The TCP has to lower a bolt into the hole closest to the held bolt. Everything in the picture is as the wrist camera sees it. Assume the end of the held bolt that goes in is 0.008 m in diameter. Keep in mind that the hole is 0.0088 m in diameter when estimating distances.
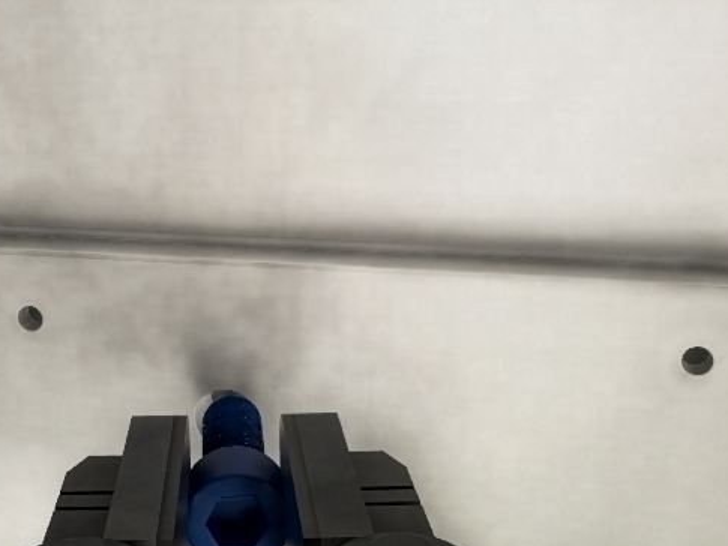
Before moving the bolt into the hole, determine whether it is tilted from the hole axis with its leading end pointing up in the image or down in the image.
up
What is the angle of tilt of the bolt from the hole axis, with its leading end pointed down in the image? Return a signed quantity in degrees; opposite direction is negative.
-2.5
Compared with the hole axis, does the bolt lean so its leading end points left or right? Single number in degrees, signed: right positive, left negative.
-14.7
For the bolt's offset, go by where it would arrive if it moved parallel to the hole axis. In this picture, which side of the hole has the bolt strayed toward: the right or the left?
It has strayed toward the right.
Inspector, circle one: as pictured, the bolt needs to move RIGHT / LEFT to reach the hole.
Left
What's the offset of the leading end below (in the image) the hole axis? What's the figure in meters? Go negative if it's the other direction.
-0.0018
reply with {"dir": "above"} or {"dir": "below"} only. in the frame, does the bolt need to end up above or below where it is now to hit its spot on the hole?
{"dir": "below"}
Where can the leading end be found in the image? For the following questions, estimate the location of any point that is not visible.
(231, 422)
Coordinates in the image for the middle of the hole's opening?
(225, 420)
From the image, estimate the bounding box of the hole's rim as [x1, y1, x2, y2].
[195, 390, 256, 449]
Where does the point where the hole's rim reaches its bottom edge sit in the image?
(225, 449)
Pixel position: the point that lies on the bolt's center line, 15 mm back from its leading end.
(234, 472)
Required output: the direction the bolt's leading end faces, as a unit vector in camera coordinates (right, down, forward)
[0.00, -0.29, 0.96]
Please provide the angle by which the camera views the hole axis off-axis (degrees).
25.5
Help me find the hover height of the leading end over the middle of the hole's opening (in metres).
0.0049
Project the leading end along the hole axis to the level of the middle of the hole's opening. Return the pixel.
(239, 409)
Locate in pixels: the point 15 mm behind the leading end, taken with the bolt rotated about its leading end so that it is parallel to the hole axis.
(204, 465)
